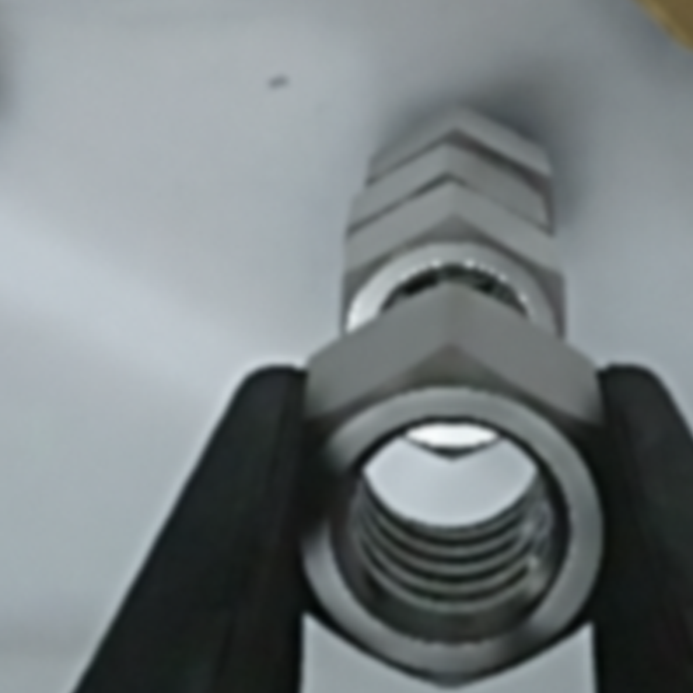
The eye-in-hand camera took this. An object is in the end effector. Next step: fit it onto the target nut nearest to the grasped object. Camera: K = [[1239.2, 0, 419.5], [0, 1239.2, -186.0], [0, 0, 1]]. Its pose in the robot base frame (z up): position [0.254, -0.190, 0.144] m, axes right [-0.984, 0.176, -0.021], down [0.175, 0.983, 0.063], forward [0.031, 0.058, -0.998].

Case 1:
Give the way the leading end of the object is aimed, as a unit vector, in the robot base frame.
[-0.01, -0.03, -1.00]
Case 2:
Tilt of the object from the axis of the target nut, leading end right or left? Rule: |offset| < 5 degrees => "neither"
neither
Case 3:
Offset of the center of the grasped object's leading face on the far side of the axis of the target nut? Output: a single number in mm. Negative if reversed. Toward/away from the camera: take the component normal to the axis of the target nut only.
-6.7
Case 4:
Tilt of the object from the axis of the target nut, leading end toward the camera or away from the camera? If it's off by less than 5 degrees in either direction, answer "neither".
neither
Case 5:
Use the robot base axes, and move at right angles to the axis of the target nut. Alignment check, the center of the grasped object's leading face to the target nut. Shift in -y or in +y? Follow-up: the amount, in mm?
6.6 mm +y
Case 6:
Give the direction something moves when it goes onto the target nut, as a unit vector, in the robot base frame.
[0.00, 0.00, -1.00]
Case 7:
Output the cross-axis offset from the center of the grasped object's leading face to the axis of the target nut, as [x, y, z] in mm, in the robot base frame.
[1.0, 6.6, 0.0]
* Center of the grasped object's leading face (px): x=450, y=431
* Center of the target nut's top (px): x=451, y=344
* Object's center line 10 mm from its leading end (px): x=450, y=512
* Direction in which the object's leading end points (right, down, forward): [0.03, -0.10, 1.00]
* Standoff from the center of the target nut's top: 27.7 mm
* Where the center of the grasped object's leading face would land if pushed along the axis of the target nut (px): x=449, y=281
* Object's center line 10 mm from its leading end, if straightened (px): x=451, y=508
